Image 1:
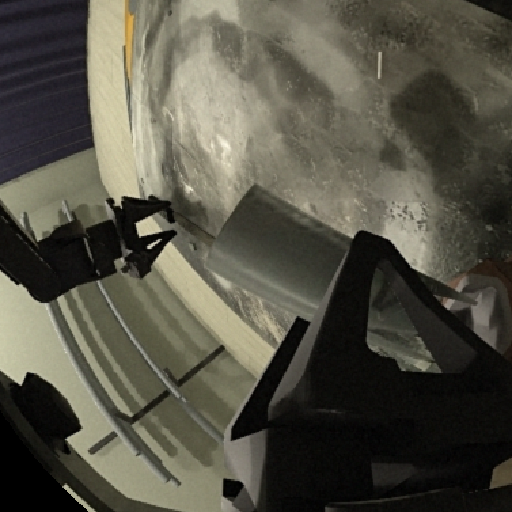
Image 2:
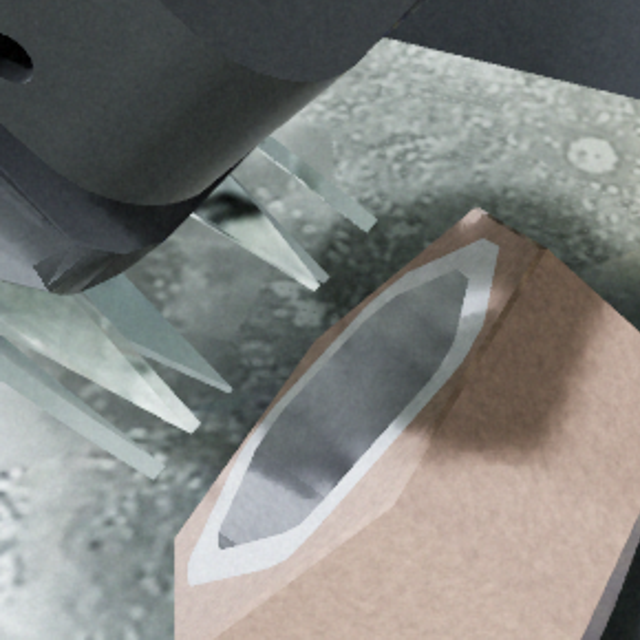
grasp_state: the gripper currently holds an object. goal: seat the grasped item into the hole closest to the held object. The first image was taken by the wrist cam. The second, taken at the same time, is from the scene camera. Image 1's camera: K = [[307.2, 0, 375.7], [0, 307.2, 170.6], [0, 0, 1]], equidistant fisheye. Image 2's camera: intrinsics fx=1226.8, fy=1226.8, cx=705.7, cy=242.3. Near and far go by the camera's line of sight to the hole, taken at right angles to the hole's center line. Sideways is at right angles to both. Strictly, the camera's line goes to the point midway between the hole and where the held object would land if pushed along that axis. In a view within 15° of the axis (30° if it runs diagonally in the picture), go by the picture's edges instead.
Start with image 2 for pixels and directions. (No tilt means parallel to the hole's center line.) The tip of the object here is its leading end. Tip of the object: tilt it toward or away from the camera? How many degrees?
Away, 11°

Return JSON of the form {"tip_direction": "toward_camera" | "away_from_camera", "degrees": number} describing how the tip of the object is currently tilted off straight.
{"tip_direction": "toward_camera", "degrees": 11}

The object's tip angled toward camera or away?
toward

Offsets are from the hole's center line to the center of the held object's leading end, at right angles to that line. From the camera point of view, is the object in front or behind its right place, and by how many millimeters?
In front, 4 mm

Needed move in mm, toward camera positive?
-4 mm
